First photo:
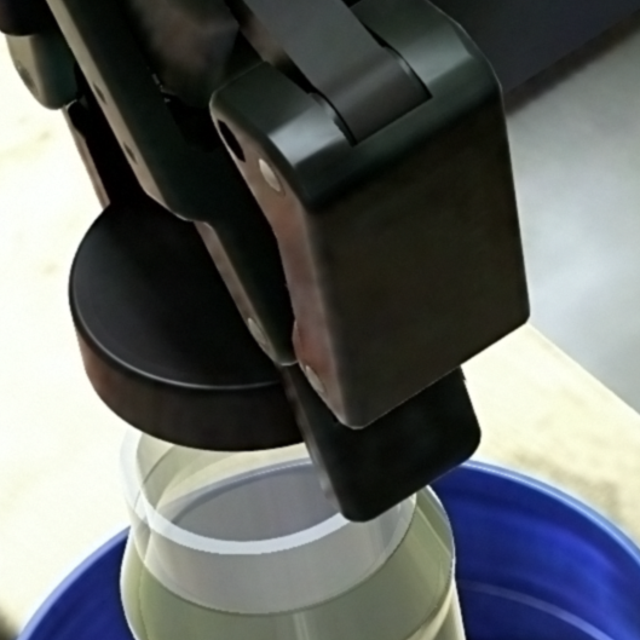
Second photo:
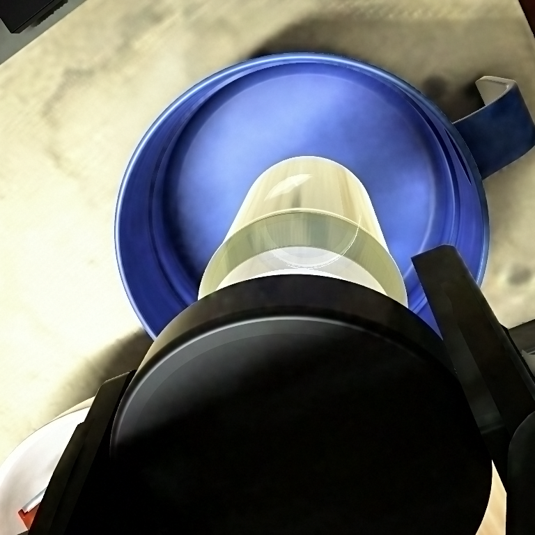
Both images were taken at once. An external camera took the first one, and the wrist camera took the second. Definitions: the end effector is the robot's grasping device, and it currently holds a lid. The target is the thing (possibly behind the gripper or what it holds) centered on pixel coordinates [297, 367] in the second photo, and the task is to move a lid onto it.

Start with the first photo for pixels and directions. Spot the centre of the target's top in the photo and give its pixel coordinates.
[261, 447]

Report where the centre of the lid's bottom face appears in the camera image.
[262, 321]

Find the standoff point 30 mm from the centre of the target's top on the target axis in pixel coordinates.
[227, 294]

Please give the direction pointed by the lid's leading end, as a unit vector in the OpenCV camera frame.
[0.13, 0.73, 0.67]

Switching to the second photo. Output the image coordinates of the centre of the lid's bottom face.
[298, 429]

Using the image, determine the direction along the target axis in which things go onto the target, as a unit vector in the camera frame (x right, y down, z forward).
[0.08, -0.35, 0.93]

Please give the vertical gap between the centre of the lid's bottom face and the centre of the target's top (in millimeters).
24.8 mm

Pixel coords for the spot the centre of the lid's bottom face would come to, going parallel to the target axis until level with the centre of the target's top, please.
[302, 348]

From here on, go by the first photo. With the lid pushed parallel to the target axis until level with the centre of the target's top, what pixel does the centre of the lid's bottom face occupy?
[289, 447]

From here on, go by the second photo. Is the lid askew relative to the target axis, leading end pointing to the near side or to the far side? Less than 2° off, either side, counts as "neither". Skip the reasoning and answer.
neither

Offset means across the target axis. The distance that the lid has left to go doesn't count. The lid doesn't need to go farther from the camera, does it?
Yes, it does.

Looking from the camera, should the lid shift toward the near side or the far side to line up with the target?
Far side

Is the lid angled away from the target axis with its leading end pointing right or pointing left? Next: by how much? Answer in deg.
right, 1°

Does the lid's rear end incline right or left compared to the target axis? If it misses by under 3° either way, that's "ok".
ok

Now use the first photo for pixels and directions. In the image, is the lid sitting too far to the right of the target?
Yes
